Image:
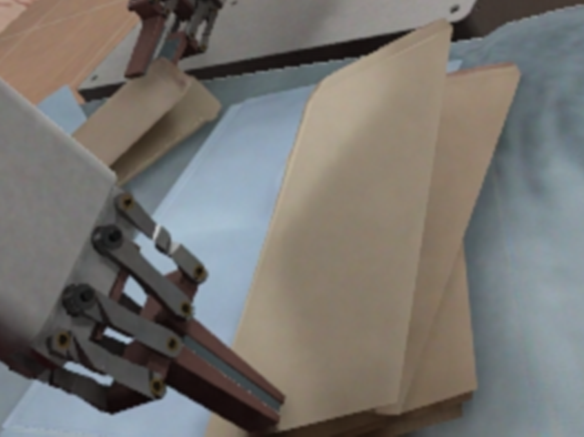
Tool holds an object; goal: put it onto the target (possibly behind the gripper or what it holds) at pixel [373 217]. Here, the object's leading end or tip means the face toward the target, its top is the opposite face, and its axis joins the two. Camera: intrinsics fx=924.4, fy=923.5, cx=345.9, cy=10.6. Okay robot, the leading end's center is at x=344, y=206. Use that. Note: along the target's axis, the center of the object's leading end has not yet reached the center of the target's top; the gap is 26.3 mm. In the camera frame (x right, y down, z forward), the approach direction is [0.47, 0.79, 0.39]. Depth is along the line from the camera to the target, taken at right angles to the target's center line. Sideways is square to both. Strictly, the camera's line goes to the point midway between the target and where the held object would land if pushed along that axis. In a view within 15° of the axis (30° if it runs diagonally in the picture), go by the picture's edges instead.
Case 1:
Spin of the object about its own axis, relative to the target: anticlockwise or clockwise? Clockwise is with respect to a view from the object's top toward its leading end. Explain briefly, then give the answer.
Across its leading end, its midline runs from x=294, y=421 to x=378, y=57
Matched to the target, that would run from x=271, y=425 to x=397, y=49
So it's rolled about 7° anticlockwise
=> anticlockwise
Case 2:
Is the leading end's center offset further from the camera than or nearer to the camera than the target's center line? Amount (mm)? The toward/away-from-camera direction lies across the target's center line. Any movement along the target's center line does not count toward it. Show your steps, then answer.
Leading end at x=344, y=206, target at x=373, y=217
Gap along the axis ≈ 26.3 mm
Pushed straight on, it lands at x=367, y=240
Its miss has a component of 15.8 px nearer to the camera
Scale that way ≈ 1.06 px/mm
Offset = 15.8 / 1.06 = 14.9 mm
=> nearer, 14.9 mm
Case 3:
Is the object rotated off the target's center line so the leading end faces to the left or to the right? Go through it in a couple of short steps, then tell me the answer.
Leading end at x=344, y=206
10 mm back along its center line: x=332, y=196
If it were straight, that would be at x=335, y=193
The difference has a component of 4.2 px to the left
At about 1.9 px/mm, that's 4.2 / 1.9 = 2.2 mm
Its top leans asin(2.2 / 10) = 13° that way, so its leading end points to the right
=> right
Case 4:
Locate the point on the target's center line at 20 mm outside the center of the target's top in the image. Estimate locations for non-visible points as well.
x=356, y=191
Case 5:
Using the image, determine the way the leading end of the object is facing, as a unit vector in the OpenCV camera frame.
[0.65, 0.65, 0.39]
